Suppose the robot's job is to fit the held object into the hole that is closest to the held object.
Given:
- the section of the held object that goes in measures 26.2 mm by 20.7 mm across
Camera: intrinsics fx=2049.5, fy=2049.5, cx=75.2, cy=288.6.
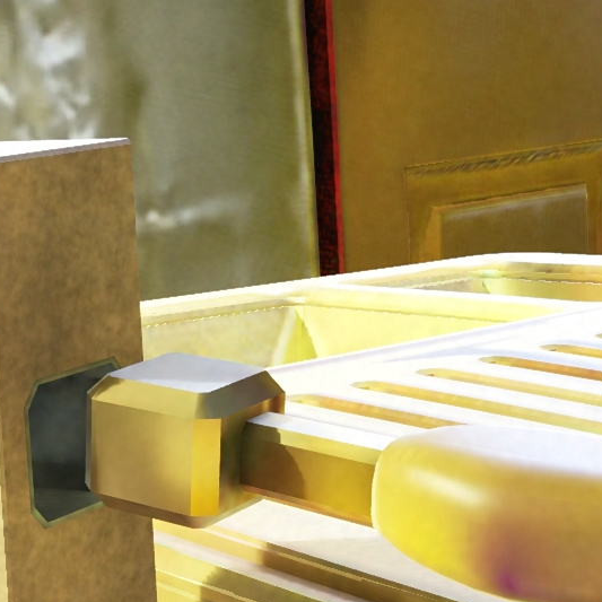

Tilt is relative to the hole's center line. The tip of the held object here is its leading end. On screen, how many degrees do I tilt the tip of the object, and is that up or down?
6°, down
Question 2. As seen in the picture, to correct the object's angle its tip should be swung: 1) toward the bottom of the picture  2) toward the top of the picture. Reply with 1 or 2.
1
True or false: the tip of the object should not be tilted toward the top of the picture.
True
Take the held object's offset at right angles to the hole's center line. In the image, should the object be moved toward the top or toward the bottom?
Bottom
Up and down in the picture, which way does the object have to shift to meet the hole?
Down
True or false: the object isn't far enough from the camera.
True
